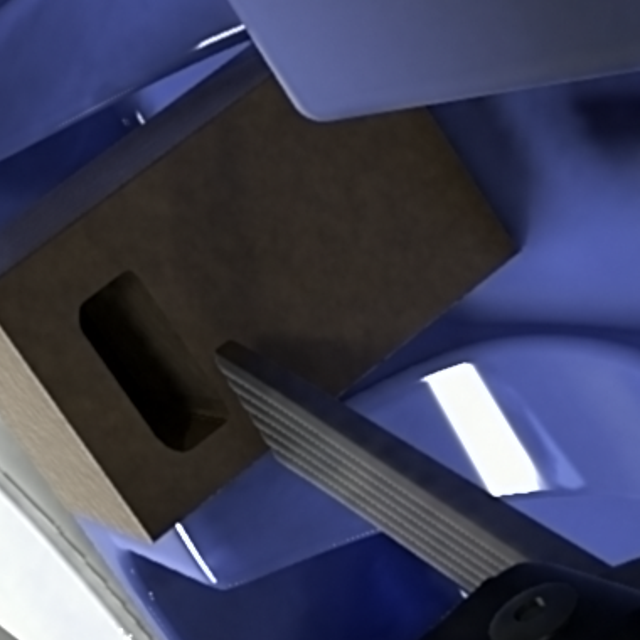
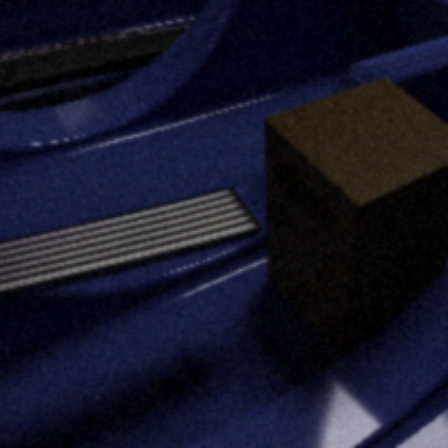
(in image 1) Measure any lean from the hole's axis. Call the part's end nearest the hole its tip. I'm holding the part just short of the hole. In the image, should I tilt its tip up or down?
Down
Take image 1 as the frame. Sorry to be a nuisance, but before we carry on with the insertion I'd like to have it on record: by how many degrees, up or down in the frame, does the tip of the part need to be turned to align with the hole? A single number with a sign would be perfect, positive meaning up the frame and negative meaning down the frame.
-8.4°
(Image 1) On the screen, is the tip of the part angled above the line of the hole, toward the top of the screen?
Yes
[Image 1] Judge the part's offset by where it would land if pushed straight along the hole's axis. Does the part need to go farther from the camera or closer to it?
Closer to the camera, by 8.5 mm.
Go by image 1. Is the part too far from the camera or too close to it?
Too far from the camera, by 8.5 mm.
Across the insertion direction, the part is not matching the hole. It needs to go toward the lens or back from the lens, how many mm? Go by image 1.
Toward the lens, 8.5 mm.
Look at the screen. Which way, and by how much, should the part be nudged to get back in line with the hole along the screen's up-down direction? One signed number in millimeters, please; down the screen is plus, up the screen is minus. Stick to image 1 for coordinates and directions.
-2.3 mm
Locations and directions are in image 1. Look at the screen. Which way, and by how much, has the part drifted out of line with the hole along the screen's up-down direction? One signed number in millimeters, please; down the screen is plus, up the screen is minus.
+2.3 mm
